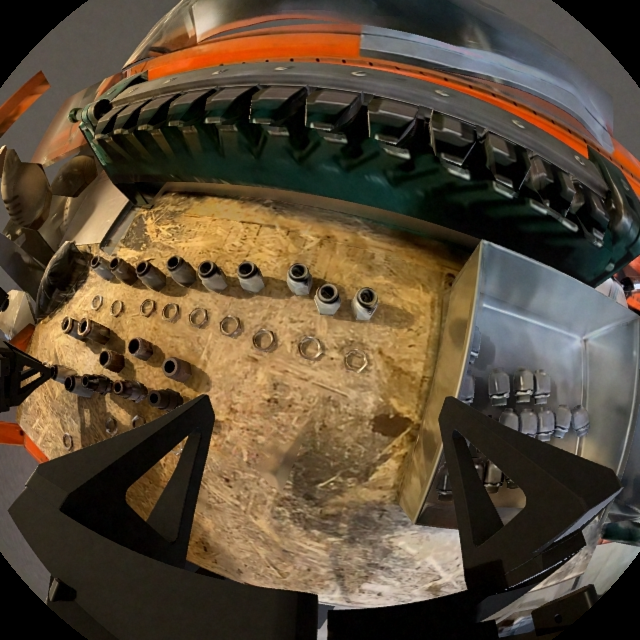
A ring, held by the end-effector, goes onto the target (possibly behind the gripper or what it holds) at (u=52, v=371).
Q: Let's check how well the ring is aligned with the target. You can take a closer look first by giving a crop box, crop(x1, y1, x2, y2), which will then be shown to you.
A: crop(0, 340, 100, 440)
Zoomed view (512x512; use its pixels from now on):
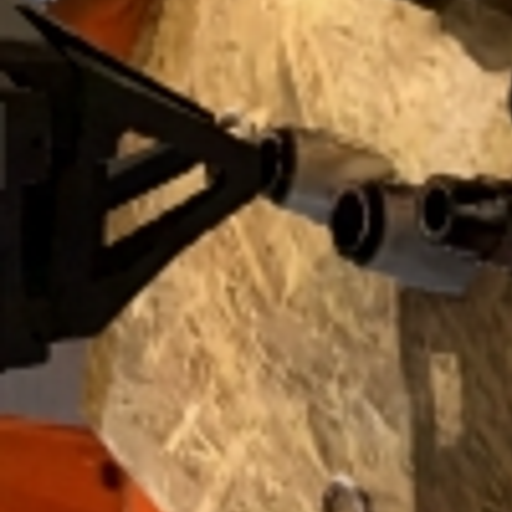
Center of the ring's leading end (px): (235, 158)
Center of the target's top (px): (266, 161)
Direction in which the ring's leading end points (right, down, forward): [-0.01, 0.33, 0.95]
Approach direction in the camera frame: [0.02, 0.33, 0.94]
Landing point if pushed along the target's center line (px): (264, 167)
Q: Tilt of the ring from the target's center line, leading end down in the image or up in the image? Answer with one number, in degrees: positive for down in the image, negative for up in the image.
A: 0
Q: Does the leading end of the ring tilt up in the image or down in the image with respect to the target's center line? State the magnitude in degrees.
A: 0°
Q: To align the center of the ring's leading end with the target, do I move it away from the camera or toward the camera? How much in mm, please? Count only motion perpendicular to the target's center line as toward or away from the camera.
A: Hard to tell from this view: probably between 9 mm toward and 4 mm away. I'd look again from closer, or from another side.
